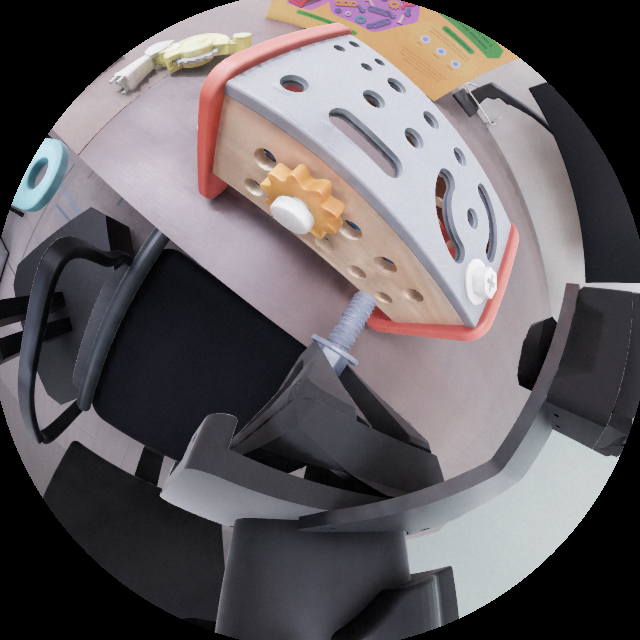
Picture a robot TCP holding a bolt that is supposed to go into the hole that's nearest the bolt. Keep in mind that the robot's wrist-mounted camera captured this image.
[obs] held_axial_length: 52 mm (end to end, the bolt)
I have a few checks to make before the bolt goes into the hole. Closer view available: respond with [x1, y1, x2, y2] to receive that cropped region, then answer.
[290, 230, 440, 380]
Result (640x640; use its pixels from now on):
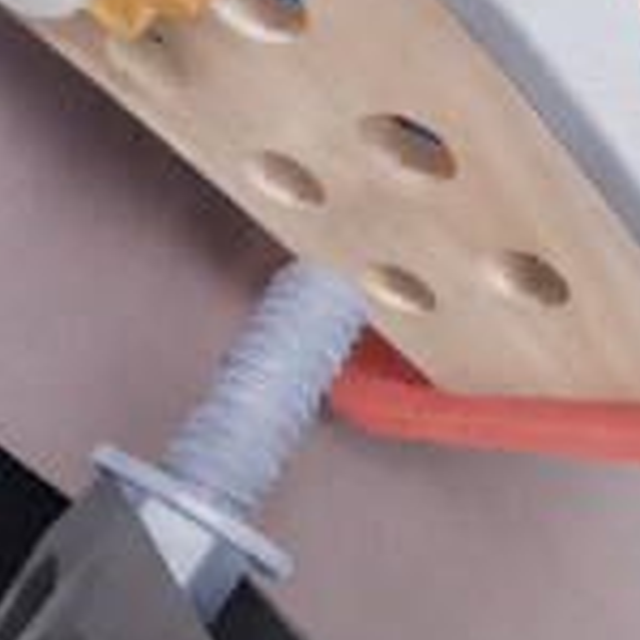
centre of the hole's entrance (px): (405,150)
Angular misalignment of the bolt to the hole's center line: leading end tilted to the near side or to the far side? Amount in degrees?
near side, 4°
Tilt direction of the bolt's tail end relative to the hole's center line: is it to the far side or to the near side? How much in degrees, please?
far side, 4°
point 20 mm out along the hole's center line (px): (355,246)
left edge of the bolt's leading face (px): (290,263)
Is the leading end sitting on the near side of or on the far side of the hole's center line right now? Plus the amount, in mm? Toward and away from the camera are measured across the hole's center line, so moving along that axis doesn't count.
far side, 0.8 mm
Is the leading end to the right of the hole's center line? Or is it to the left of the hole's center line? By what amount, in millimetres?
left, 0.3 mm
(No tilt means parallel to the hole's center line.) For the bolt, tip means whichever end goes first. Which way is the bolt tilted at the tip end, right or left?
Right
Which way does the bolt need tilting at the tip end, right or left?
Left
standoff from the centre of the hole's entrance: 27.6 mm
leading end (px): (331,287)
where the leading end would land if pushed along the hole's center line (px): (402,151)
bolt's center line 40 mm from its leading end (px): (192,515)
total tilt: 5°
